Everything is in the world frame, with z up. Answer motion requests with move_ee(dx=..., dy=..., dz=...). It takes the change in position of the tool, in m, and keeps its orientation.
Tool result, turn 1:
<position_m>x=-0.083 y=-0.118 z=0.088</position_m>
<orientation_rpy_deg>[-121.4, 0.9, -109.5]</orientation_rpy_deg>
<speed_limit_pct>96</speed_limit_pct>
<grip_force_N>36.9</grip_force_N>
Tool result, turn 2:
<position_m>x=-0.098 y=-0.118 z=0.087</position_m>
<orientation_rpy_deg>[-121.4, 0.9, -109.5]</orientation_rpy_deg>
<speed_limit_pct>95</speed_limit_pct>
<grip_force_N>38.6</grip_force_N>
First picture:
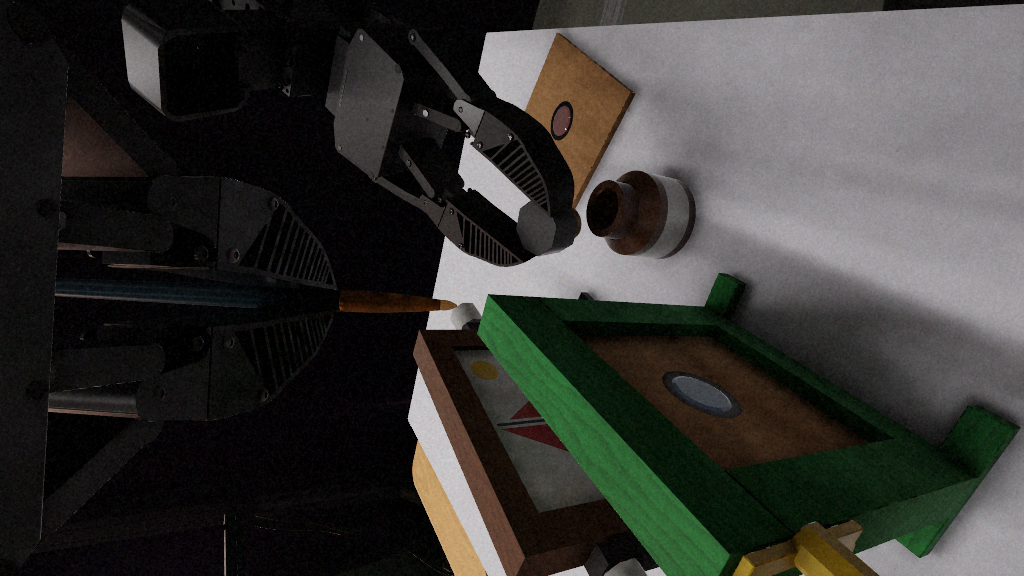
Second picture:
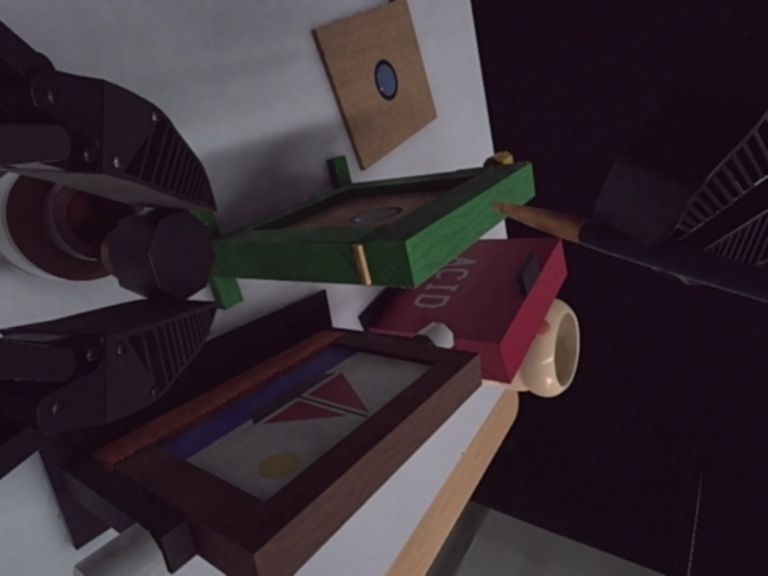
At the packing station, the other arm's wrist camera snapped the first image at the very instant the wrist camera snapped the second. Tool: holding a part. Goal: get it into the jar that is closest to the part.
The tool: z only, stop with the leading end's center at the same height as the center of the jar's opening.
move_ee(dx=0.000, dy=0.000, dz=-0.017)
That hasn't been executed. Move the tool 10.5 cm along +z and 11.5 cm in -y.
move_ee(dx=0.000, dy=-0.115, dz=0.105)
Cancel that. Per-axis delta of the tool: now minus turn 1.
x=-0.015 y=0.000 z=-0.001
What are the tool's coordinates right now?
x=-0.098 y=-0.118 z=0.087
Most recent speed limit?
95%
